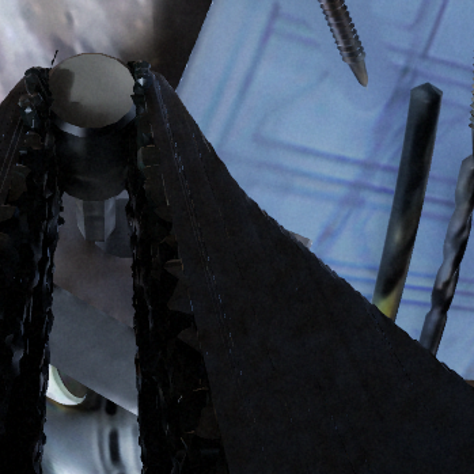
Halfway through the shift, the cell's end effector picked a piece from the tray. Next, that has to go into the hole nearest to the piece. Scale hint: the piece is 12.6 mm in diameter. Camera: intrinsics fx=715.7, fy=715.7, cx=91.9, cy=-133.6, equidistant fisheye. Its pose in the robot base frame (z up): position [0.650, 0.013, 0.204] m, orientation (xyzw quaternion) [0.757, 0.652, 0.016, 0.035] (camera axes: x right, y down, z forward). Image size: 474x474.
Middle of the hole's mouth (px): x=127, y=227
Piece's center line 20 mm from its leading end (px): x=94, y=181
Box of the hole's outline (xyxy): [90, 198, 164, 257]
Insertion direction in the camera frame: [0.01, 0.89, 0.46]
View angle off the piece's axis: 21°
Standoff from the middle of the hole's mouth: 3 mm
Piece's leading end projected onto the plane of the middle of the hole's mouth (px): x=96, y=236
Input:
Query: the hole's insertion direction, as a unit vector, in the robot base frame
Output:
[0.91, -0.14, -0.40]
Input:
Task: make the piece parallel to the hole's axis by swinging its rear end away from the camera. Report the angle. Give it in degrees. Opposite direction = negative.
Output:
12
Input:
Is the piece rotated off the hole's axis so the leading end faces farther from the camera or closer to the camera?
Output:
Farther
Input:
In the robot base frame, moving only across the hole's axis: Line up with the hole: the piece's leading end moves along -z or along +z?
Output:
-z
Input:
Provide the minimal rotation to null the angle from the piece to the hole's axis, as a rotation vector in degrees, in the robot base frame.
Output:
[-2, -12, 0]
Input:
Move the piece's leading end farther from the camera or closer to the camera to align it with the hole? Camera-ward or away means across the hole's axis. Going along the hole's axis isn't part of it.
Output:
Farther
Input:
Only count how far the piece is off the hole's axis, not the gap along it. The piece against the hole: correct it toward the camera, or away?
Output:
away
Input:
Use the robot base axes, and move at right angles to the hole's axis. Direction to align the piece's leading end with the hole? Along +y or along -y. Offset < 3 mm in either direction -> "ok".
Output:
+y
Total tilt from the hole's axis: 12°
